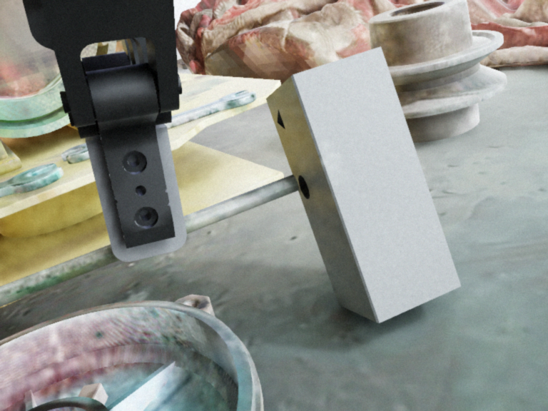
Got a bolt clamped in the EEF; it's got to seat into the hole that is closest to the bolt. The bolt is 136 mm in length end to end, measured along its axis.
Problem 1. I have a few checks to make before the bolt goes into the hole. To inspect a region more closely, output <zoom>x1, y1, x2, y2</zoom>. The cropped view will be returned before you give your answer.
<zoom>200, 130, 330, 260</zoom>
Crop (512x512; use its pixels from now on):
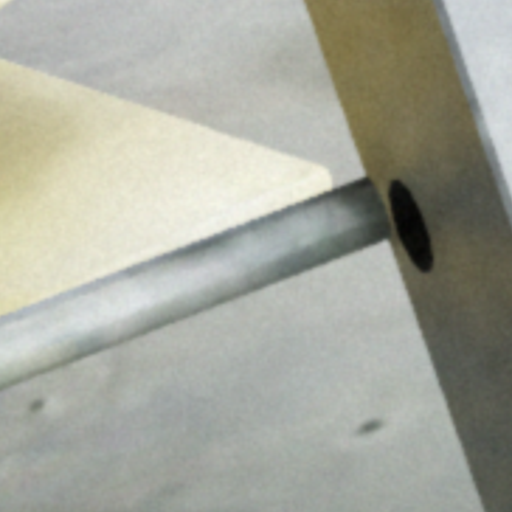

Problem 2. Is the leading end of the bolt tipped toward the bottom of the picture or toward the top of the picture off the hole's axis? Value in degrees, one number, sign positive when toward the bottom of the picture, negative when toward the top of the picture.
-1

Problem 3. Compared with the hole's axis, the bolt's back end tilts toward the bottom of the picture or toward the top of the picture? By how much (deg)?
1° down

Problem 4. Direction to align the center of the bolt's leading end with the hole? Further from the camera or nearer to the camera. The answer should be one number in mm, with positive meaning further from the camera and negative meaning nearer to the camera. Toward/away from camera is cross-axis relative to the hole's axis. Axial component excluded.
-2

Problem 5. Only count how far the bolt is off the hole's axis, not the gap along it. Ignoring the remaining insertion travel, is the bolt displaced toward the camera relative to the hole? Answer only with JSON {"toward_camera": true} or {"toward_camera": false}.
{"toward_camera": false}

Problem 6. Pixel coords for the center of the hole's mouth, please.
[410, 226]

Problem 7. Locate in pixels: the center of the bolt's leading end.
[376, 208]

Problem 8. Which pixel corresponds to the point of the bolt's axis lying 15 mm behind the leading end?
[213, 270]

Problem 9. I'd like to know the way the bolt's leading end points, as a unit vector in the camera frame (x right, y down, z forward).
[0.91, -0.36, 0.21]

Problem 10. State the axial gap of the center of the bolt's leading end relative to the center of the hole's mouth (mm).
2

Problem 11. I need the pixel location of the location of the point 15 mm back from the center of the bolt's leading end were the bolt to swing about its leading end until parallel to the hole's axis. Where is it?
[212, 268]

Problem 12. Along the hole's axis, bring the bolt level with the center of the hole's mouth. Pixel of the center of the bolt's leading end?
[394, 201]
